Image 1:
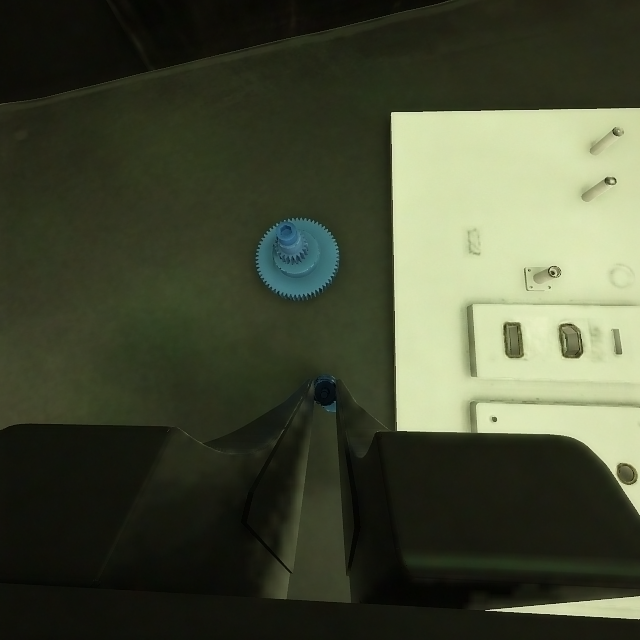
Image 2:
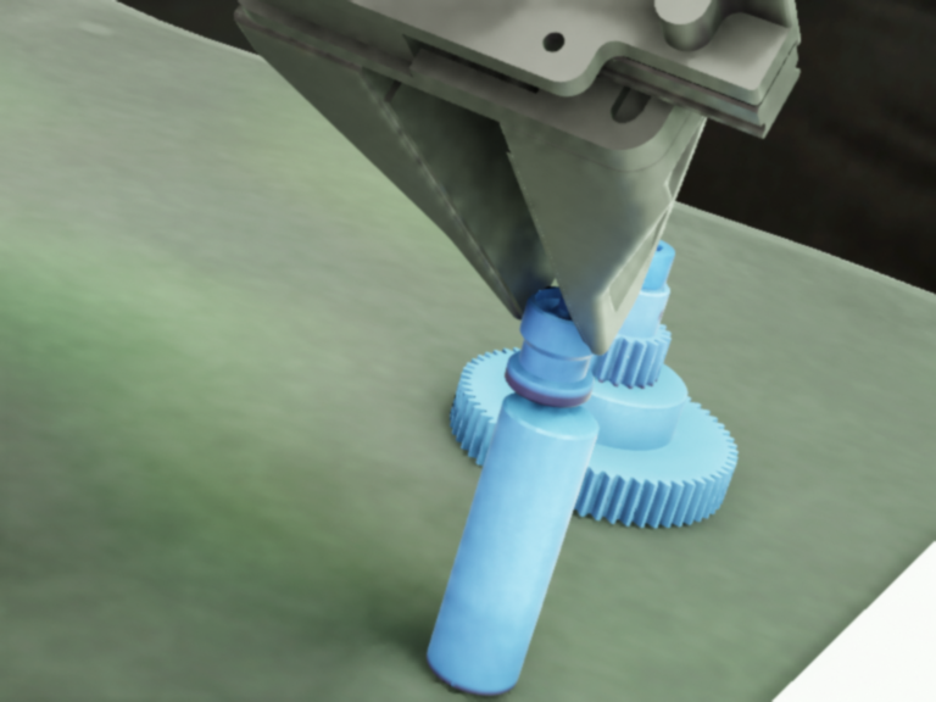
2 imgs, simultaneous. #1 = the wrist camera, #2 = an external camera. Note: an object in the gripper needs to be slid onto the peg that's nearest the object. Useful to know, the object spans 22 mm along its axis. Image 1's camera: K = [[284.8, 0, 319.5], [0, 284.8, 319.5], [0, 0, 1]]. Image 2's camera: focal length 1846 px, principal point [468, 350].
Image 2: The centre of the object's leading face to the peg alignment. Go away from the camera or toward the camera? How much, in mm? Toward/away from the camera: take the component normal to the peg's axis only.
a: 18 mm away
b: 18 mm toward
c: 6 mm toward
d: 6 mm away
c

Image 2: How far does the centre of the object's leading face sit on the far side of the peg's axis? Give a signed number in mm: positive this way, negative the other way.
6

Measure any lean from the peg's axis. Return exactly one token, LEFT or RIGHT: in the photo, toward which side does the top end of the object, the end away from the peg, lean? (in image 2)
LEFT

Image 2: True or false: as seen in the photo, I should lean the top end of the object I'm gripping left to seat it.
False

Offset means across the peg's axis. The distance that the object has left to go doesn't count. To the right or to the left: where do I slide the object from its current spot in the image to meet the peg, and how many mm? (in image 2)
To the right, 2 mm

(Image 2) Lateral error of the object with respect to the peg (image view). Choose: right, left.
Left

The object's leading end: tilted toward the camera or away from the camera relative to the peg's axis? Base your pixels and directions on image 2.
Away
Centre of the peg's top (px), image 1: [333, 396]
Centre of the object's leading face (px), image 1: [326, 387]
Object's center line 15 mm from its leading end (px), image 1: [324, 392]
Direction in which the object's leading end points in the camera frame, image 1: [0.06, 0.09, 0.99]
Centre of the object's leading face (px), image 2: [547, 386]
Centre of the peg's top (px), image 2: [551, 412]
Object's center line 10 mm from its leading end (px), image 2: [561, 332]
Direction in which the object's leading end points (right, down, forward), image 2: [-0.21, 0.88, 0.43]
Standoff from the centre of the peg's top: 2 mm
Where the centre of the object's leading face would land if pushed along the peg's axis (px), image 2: [544, 395]
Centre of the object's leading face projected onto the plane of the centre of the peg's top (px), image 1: [326, 387]

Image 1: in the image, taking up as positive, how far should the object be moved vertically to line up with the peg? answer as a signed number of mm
-5 mm
